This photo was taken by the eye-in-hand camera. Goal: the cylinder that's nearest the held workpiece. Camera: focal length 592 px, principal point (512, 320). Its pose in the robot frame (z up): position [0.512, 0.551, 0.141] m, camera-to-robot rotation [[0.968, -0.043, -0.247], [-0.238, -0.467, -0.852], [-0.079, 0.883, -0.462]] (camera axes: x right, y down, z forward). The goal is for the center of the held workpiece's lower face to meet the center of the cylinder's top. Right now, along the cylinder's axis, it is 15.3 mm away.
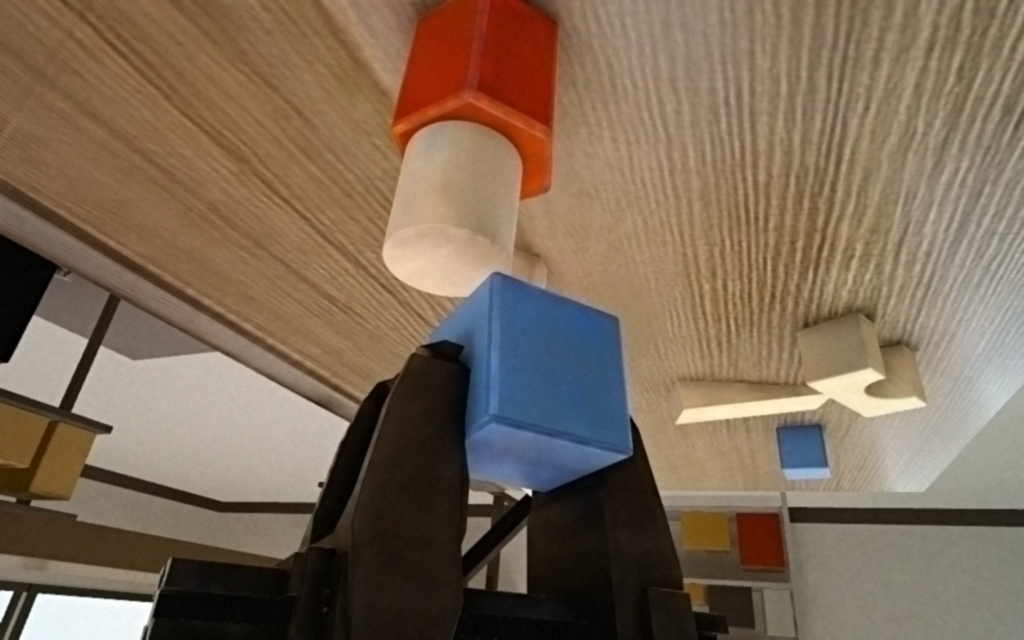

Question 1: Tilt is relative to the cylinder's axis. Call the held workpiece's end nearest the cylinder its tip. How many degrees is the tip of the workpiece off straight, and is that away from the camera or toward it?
5°, away from the camera

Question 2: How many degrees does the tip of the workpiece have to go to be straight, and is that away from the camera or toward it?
5°, toward the camera

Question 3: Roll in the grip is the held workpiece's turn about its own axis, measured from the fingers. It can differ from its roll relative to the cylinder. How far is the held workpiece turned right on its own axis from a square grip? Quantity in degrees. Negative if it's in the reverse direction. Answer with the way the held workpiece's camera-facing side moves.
-1

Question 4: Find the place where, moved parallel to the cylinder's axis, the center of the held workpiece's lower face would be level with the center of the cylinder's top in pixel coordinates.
(526, 262)

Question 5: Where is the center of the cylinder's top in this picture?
(446, 266)

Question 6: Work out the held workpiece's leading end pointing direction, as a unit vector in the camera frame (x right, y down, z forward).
[0.01, -0.85, 0.53]

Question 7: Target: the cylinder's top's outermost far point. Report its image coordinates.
(446, 297)

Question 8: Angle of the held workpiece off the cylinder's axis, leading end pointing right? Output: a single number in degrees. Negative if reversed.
-4

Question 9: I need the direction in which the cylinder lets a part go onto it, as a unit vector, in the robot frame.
[0.00, 0.00, -1.00]

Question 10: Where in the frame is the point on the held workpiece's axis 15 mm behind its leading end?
(521, 392)

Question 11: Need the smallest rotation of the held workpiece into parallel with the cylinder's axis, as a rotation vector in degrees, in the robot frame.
[3, -5, 0]

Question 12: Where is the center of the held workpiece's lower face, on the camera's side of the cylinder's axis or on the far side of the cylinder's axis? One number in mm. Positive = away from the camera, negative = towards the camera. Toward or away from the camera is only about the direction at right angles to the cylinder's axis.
-5.2

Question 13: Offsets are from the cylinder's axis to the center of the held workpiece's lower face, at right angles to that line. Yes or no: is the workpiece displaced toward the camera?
Yes

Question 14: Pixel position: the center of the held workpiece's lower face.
(521, 325)

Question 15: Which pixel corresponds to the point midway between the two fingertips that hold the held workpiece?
(504, 391)

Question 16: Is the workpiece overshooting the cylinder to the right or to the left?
right

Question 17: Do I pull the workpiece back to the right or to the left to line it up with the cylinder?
left

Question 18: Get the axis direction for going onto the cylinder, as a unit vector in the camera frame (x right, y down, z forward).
[0.08, -0.88, 0.46]

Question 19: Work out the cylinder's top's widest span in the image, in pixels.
130 px

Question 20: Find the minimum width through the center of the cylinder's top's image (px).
69 px

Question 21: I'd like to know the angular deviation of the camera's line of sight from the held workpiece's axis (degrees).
58°
